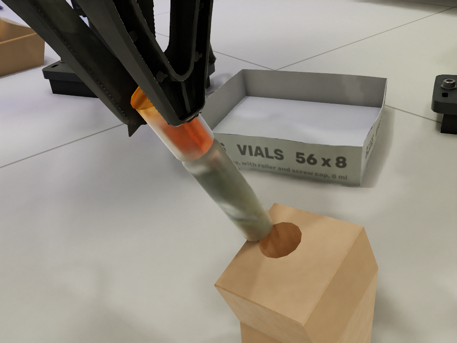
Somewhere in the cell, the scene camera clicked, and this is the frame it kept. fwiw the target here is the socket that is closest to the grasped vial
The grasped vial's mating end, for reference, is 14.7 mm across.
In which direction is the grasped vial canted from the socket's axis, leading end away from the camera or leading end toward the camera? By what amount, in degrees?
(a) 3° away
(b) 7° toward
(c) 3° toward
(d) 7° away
d

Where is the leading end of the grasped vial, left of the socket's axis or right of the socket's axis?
Left

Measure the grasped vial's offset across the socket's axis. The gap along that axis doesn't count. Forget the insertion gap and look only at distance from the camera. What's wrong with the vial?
Too far from the camera.

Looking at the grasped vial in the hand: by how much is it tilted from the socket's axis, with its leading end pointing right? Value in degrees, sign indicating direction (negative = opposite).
5

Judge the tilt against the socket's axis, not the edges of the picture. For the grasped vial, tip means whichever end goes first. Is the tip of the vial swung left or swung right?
It's swung right.

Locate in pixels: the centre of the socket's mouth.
(279, 239)

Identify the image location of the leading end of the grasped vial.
(257, 226)

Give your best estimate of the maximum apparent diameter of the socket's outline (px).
45 px

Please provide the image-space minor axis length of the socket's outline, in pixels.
33 px

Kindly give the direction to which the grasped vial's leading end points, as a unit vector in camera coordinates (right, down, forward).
[0.44, 0.59, 0.68]

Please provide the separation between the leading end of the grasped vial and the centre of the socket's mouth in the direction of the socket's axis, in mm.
1 mm

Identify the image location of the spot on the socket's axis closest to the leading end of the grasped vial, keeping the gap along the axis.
(278, 237)

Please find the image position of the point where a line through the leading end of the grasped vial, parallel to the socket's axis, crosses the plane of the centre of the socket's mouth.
(258, 228)
